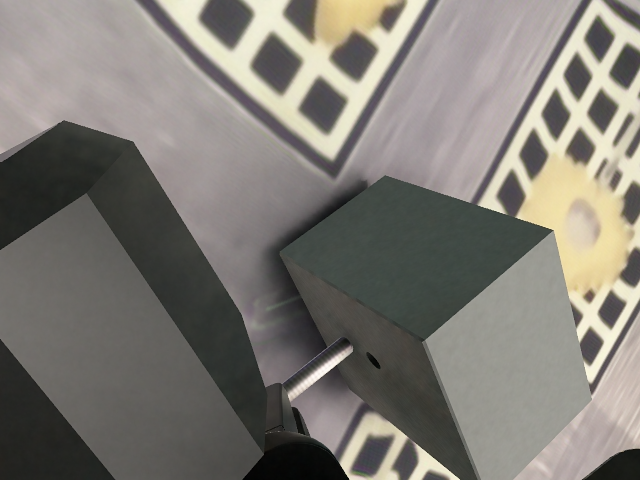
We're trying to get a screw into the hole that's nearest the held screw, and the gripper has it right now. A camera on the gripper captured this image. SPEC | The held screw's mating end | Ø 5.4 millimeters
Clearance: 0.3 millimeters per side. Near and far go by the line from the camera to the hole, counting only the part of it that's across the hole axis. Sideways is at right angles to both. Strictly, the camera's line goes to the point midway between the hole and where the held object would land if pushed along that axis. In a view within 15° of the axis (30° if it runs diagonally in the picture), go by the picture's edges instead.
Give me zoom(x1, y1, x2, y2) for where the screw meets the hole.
zoom(260, 280, 390, 410)
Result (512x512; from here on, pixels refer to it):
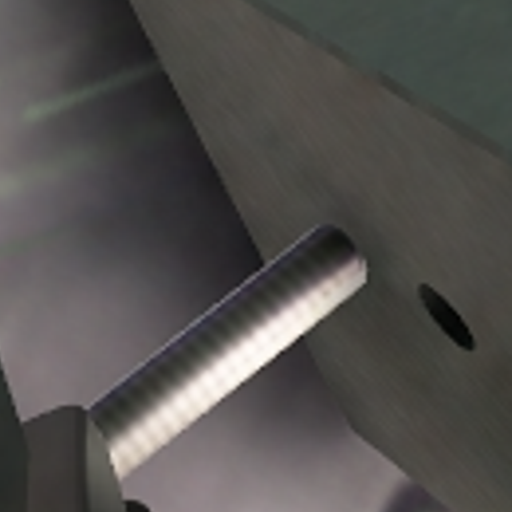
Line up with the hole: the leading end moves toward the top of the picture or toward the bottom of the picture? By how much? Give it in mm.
8.3 mm down
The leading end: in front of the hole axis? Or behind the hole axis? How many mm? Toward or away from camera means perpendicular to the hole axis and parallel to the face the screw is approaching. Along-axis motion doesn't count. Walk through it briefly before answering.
Leading end at (348, 248), hole at (446, 317)
Gap along the axis ≈ 1.4 mm
Pushed straight in, it lands at (363, 236)
Its miss has a component of 13.2 px away from the viewer
Scale that way ≈ 3.59 px/mm
Offset = 13.2 / 3.59 = 3.7 mm
So: 3.7 mm behind
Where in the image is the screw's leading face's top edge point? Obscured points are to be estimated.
(325, 218)
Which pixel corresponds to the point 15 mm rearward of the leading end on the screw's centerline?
(190, 374)
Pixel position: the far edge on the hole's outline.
(437, 323)
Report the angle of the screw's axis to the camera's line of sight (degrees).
76
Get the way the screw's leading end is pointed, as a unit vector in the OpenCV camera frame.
[0.77, -0.56, 0.30]
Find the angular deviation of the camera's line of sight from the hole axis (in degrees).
75
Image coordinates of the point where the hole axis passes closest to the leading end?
(431, 329)
